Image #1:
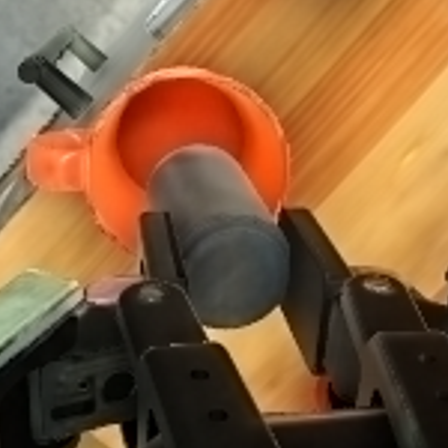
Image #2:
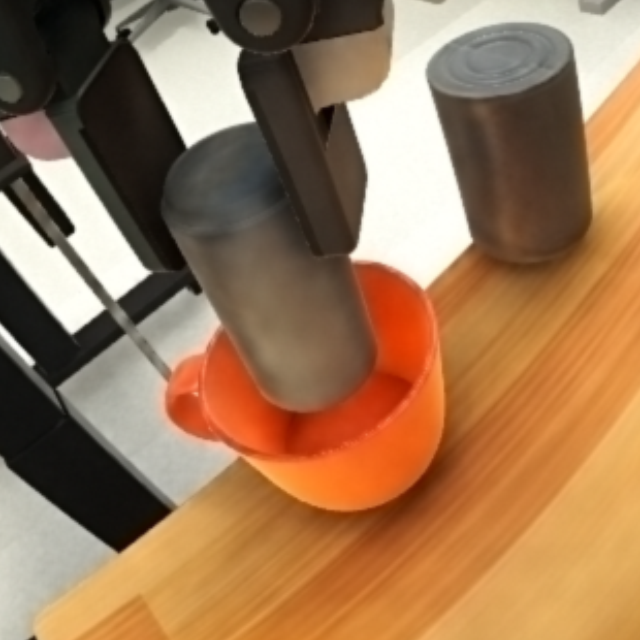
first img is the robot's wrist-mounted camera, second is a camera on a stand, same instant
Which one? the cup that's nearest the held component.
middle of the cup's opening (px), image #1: (187, 174)
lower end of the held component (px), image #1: (196, 192)
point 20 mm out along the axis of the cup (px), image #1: (191, 197)
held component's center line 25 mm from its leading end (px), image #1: (211, 227)
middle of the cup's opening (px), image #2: (311, 348)
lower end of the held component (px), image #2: (315, 359)
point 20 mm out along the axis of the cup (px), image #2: (279, 290)
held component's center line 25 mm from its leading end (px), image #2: (282, 284)
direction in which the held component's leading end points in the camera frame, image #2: [0.34, 0.72, 0.60]
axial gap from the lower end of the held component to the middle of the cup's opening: 2.0 mm
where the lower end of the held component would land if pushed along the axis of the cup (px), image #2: (318, 364)
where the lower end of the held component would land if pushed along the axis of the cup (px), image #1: (196, 190)
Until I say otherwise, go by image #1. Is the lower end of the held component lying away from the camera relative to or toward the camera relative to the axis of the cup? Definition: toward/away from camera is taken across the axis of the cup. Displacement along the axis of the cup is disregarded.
away
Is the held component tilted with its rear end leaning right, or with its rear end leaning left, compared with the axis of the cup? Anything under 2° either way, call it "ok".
right
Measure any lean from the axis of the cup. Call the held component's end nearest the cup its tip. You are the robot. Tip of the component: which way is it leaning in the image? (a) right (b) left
b
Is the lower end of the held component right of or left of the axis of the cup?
right
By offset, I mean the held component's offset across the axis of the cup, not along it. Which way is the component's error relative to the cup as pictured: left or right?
Right
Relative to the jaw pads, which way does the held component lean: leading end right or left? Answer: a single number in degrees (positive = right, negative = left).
-1
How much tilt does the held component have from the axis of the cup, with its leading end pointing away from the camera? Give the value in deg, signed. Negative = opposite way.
-2
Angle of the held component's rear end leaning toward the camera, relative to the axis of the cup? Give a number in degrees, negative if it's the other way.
-2
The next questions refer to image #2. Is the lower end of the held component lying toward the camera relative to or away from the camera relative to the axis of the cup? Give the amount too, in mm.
5.3 mm toward
